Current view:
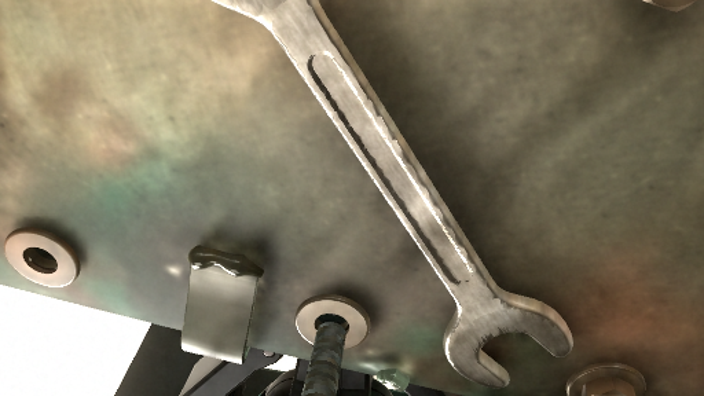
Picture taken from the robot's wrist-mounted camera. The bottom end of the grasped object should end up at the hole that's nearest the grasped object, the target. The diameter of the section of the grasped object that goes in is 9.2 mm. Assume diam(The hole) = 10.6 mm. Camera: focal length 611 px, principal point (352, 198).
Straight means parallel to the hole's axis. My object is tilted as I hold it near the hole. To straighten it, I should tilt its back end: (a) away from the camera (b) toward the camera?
a
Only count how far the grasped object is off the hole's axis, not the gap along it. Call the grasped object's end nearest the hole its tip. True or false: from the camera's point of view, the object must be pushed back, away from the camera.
True
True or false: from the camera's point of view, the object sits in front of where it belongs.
True
